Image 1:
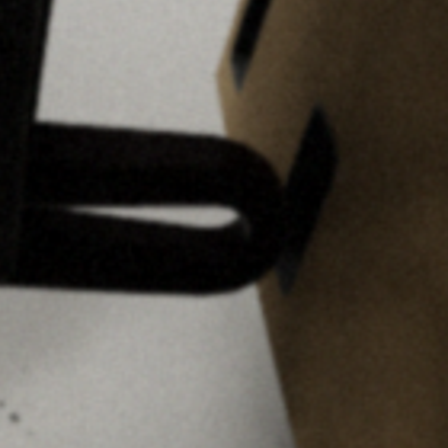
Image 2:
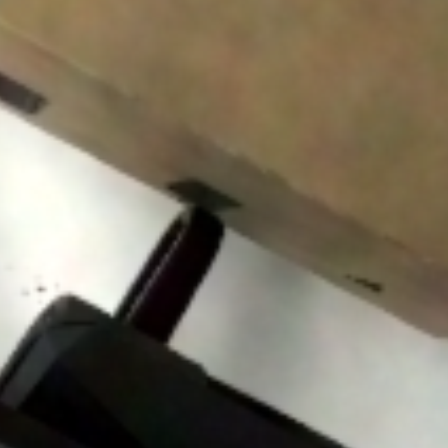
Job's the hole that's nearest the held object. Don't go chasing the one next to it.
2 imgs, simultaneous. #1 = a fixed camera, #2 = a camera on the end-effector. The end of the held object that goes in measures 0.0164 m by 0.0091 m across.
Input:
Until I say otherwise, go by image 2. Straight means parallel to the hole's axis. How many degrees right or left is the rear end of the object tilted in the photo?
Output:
6° left.
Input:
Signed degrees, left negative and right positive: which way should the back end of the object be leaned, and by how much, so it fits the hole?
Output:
+6°
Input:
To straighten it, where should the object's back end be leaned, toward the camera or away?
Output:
It should be leaned toward the camera.
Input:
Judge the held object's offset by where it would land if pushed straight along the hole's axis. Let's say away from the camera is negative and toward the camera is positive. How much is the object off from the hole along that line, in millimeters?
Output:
-1.7 mm
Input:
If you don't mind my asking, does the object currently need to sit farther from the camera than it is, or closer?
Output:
closer
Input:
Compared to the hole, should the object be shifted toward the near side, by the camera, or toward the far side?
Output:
Toward the near side, 1.7 mm.
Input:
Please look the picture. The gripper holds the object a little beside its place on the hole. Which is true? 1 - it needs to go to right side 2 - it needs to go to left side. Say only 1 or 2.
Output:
2
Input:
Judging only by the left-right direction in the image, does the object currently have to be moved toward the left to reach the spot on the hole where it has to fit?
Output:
Yes
